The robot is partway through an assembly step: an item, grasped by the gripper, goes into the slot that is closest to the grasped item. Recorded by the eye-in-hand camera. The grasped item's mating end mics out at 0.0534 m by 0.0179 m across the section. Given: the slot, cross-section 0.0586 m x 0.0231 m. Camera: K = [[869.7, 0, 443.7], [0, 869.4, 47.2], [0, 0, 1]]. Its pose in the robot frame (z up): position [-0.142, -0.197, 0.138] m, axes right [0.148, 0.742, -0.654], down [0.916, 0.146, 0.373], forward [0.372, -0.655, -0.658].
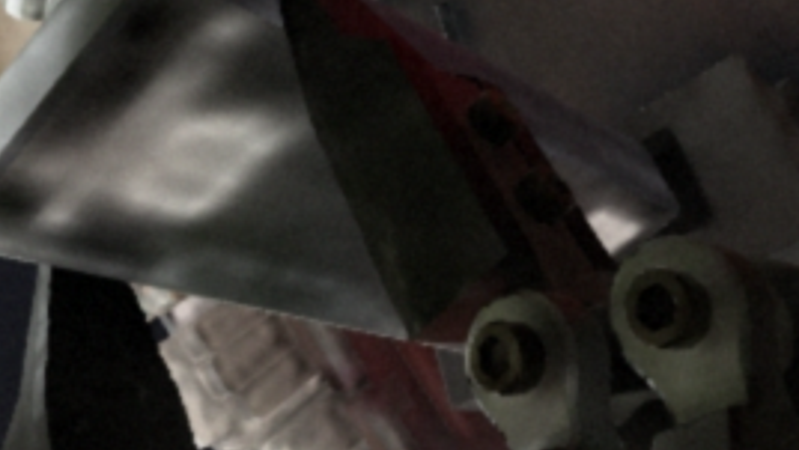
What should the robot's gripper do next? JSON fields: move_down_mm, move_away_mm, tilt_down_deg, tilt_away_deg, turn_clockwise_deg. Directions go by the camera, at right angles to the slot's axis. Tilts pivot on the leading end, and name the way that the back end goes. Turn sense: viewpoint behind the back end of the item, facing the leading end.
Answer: {"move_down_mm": -3.9, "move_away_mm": 2.4, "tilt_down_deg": 2, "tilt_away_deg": -8, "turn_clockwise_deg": 7}

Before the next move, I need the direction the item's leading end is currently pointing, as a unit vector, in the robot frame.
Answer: [0.67, 0.14, -0.73]

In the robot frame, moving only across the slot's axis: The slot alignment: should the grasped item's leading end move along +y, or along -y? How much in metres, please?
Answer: 0.0025 m -y

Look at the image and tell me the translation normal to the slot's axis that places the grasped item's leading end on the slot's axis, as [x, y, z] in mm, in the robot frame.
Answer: [-2.8, -2.5, -2.5]

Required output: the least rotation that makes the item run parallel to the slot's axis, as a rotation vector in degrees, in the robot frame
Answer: [-6, 1, -5]

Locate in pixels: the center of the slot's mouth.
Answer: (573,237)

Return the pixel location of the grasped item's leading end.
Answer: (570,255)

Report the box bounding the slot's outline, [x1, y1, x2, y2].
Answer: [453, 124, 719, 344]

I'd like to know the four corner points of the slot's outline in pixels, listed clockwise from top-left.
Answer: (453,247), (669,124), (719,223), (482,344)

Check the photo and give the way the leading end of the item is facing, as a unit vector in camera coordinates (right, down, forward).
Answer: [0.68, 0.36, 0.64]

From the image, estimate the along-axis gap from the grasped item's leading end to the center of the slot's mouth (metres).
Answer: 0.0035

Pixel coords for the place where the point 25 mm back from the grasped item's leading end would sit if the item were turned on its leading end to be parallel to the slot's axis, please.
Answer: (505,236)

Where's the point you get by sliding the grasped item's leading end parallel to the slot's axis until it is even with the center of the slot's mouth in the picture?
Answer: (578,258)

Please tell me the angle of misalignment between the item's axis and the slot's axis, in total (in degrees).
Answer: 8
